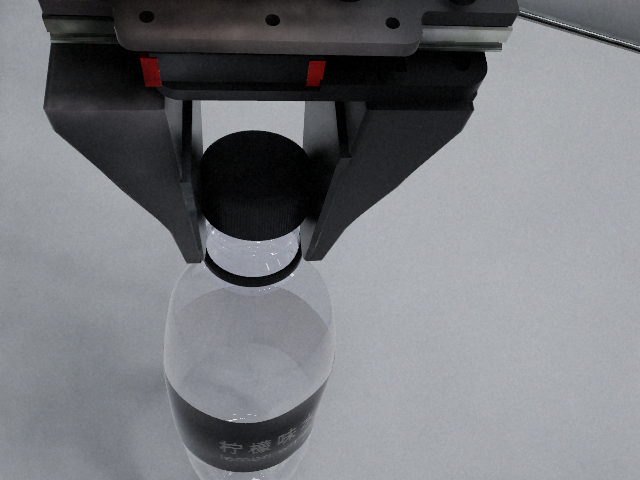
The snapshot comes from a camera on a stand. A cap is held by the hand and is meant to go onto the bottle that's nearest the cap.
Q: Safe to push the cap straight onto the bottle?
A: No. Move the cap 1.8 mm away from the camera. Then guide it straight on.
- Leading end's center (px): [255, 201]
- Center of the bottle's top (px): [253, 210]
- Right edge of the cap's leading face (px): [309, 203]
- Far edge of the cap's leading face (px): [256, 165]
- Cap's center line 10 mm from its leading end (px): [256, 174]
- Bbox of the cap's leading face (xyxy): [200, 165, 309, 241]
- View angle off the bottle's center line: 45°
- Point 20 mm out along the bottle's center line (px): [255, 157]
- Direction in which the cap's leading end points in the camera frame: [-0.09, 0.67, 0.73]
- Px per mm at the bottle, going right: 3.5
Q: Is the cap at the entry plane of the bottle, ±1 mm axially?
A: No
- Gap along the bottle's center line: 5.4 mm
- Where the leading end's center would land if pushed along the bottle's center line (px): [254, 215]
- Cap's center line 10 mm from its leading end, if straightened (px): [256, 174]
